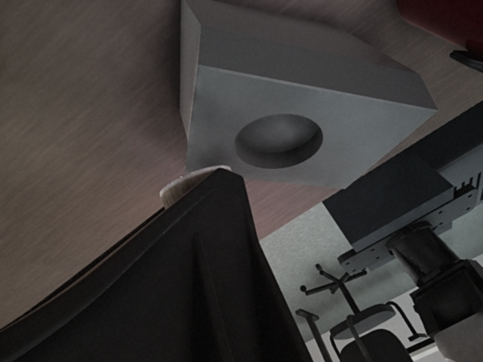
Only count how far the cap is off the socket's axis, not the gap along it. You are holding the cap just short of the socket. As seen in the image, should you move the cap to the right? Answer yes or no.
Yes
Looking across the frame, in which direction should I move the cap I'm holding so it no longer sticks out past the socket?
To the right.
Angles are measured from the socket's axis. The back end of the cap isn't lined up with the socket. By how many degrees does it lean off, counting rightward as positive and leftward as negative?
+21°
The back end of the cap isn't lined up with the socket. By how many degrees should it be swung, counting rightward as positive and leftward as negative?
-21°
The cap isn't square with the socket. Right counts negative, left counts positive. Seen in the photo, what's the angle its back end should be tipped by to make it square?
21°
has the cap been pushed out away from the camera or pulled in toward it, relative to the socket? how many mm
pushed out away from the camera, 8 mm
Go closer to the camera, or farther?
Closer.
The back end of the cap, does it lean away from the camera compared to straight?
Yes
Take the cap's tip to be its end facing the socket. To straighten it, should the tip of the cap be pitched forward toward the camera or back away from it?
The tip should be pitched back away from the camera.
